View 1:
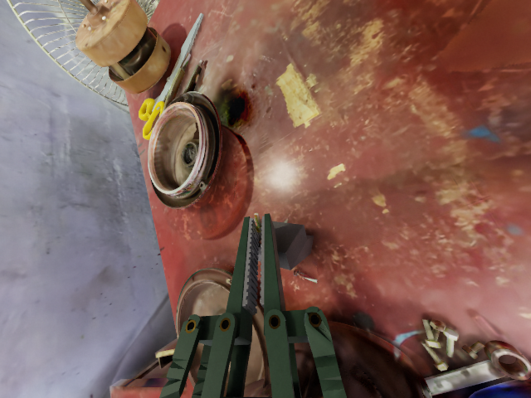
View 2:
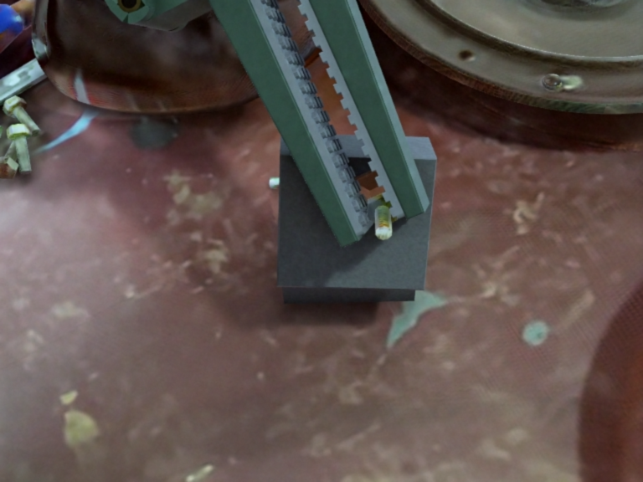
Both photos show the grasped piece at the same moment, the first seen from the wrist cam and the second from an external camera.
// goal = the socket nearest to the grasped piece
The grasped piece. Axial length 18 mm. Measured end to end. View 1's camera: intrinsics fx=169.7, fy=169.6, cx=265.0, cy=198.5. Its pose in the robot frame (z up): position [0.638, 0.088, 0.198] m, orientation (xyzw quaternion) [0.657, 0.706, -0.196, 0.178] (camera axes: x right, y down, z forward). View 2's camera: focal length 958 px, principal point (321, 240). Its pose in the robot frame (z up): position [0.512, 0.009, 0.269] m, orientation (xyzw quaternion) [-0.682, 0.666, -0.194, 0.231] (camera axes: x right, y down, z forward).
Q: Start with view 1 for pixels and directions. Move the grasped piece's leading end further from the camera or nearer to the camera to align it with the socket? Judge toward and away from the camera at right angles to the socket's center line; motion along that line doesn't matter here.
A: nearer
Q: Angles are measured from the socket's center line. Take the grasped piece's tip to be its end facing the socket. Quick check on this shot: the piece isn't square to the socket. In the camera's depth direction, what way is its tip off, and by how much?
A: Away from the camera, 2°
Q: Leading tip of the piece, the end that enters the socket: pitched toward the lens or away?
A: Away
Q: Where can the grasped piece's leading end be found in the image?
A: (260, 230)
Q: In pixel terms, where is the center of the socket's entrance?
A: (265, 241)
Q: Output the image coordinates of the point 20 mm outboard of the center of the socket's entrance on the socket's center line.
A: (259, 223)
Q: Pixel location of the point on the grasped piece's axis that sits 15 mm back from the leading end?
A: (256, 216)
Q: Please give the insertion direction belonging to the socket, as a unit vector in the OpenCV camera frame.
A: [0.26, 0.88, 0.39]
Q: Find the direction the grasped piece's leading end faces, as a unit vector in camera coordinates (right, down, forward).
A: [0.26, 0.87, 0.42]
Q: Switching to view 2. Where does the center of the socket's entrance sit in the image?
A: (373, 187)
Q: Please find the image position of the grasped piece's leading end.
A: (382, 207)
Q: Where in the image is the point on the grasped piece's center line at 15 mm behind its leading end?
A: (386, 228)
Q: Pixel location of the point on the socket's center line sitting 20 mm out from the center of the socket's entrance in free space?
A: (379, 216)
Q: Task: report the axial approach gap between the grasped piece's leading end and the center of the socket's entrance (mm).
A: 12 mm
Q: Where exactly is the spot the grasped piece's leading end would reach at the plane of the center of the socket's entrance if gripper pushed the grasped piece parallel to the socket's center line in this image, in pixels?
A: (378, 190)
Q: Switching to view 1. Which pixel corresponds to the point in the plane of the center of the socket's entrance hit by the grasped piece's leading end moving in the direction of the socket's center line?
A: (264, 240)
